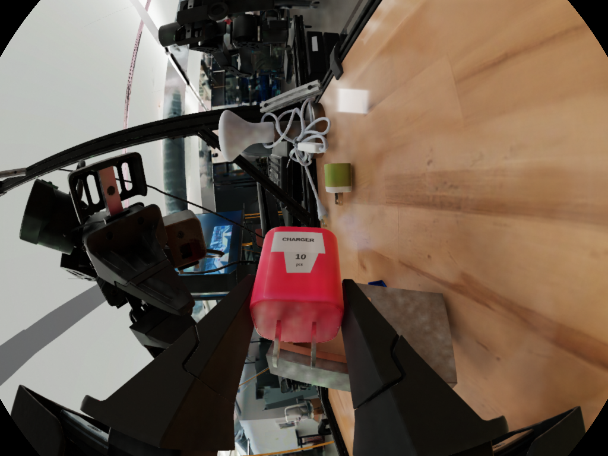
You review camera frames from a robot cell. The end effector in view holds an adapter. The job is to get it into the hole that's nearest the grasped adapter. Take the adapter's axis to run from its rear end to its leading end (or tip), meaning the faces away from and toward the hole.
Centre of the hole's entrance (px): (329, 321)
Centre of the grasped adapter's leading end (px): (299, 306)
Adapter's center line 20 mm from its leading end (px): (299, 280)
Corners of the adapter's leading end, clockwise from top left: (277, 275), (324, 276), (326, 343), (268, 341)
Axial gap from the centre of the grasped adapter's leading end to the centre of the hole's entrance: 17 mm
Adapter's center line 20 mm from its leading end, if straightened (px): (297, 274)

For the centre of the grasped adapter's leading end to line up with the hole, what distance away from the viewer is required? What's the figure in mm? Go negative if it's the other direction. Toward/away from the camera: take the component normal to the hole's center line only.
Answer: 5

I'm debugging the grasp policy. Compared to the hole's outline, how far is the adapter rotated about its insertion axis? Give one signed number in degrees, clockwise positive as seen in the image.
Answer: -15°

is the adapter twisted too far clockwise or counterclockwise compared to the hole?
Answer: counterclockwise

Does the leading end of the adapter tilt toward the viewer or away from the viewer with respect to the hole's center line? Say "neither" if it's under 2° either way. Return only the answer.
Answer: Away
